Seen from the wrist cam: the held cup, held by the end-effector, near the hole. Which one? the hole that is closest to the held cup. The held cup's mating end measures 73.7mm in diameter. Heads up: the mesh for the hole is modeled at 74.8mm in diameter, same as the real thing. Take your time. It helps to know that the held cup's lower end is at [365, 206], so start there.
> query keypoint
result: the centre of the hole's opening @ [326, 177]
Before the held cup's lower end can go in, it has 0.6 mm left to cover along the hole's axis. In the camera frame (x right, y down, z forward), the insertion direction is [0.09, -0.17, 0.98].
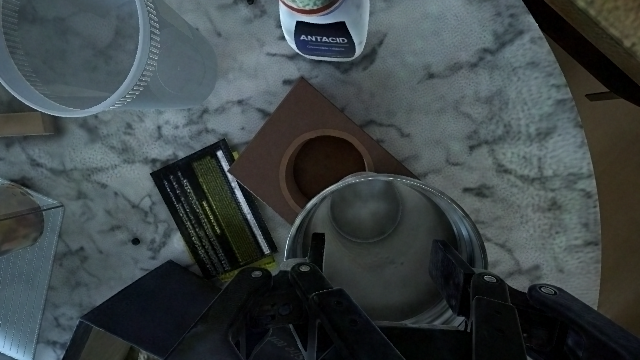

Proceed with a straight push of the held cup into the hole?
No. Shift the held cup 34.9 mm left and 26.1 mm up in the image. Then guide it straight in.
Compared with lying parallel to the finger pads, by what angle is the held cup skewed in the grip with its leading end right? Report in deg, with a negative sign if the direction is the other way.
+3
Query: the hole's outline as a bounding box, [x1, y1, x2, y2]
[285, 135, 368, 217]
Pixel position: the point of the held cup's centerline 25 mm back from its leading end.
[367, 214]
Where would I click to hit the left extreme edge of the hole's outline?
[284, 176]
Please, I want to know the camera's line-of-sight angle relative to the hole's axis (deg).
10
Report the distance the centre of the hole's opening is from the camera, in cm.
25.9 cm
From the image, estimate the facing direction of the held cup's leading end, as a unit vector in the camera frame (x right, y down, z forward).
[0.08, -0.18, 0.98]
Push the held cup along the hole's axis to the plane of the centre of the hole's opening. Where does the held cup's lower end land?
[365, 206]
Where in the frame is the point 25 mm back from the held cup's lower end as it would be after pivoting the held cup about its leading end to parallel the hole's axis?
[367, 214]
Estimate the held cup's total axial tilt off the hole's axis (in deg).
1
